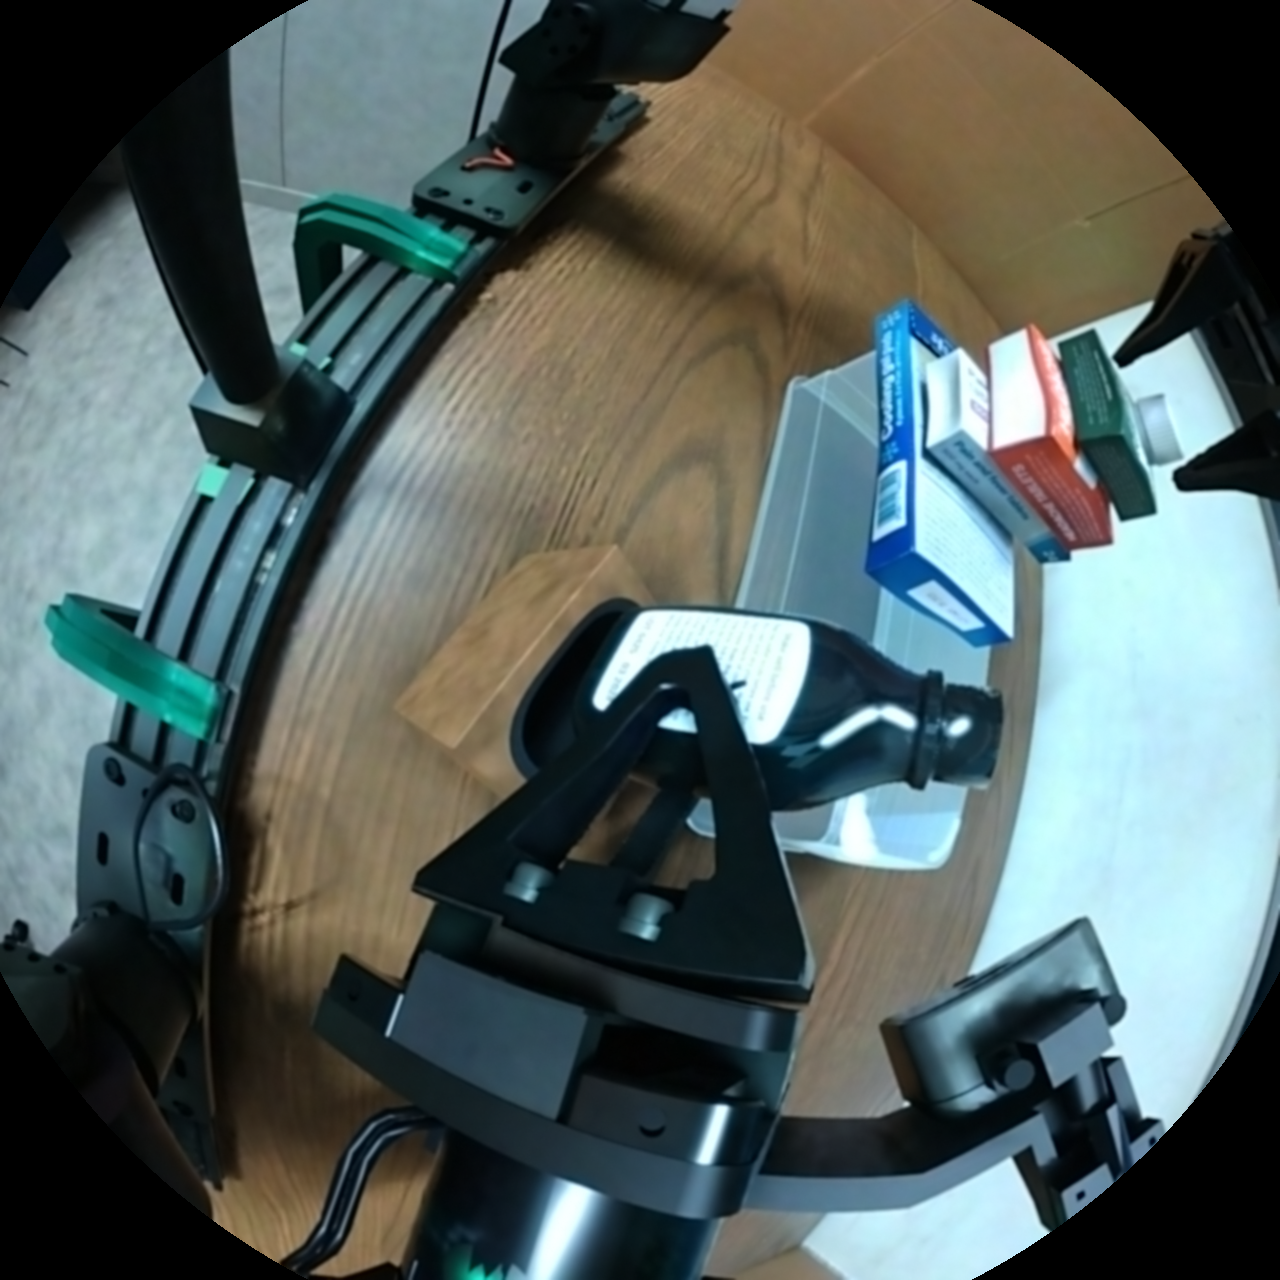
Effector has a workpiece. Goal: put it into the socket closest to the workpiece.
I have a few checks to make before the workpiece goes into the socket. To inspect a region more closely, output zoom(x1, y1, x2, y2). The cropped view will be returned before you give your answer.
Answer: zoom(450, 280, 1190, 1020)
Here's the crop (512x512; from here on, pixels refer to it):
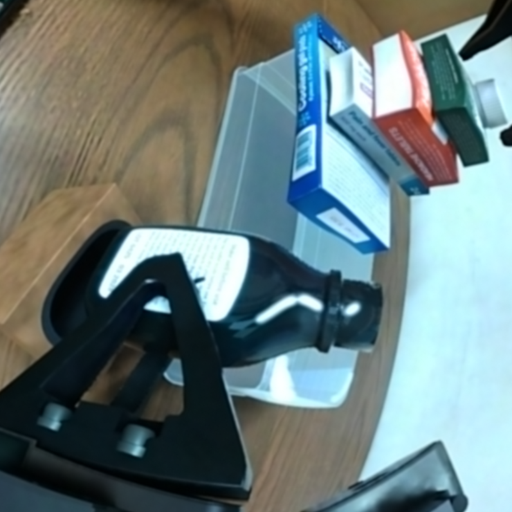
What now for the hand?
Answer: Swing the workpiece's back end 15° toward the camera, pivoting on its leading end. Shift the workpiece 5.3 mm down in the image and 1.7 mm toward the camera. Then push it straight in.
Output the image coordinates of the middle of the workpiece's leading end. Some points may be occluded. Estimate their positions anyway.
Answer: [113, 277]
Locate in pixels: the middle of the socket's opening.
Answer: [99, 286]
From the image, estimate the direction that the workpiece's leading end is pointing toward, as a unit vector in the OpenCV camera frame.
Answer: [-0.85, -0.10, 0.51]
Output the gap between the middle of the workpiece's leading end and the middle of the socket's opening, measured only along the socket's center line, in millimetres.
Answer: 6.1 mm
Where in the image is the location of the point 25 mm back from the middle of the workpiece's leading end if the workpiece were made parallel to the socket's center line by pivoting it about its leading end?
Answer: [156, 286]
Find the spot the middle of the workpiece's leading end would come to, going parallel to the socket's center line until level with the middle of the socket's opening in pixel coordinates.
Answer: [104, 275]
